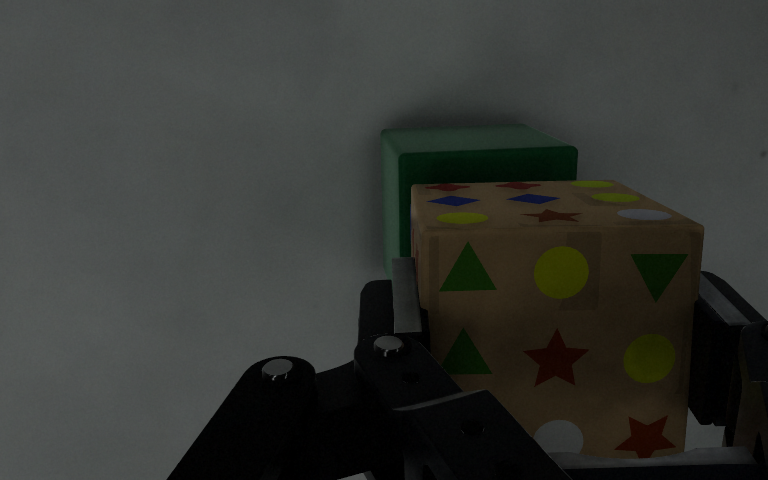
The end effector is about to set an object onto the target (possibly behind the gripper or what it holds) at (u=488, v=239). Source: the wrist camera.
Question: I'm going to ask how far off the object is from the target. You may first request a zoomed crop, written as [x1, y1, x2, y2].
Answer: [270, 0, 720, 450]
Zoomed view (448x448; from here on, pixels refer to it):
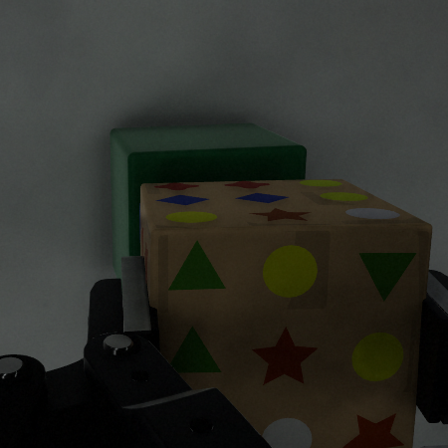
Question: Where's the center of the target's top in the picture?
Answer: [217, 238]
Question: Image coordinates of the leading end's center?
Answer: [238, 277]
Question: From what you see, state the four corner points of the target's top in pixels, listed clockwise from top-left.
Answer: [128, 153], [309, 146], [298, 314], [131, 325]
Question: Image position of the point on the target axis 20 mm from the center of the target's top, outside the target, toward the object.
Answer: [238, 261]
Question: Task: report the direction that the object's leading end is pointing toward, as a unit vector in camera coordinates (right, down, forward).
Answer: [0.00, -0.24, 0.97]
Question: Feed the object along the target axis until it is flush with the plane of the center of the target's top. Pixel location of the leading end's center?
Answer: [229, 266]
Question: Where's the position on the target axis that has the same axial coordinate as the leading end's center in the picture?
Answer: [226, 248]
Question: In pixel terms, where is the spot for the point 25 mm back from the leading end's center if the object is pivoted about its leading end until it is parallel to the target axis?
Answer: [268, 314]
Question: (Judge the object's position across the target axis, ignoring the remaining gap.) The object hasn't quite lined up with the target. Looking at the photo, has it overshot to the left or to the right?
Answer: It has overshot to the right.
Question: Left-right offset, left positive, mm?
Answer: -4 mm
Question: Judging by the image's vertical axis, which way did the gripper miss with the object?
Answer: Down
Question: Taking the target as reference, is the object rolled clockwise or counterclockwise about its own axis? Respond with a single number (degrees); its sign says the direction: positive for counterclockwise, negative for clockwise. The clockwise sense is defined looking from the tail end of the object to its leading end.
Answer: -1
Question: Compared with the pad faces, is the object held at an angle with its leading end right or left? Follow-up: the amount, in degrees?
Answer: 0°
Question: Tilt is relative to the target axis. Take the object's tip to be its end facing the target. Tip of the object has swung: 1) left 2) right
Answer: 2
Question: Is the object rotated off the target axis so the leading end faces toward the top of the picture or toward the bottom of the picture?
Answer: Down
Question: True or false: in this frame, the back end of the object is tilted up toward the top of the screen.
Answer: True
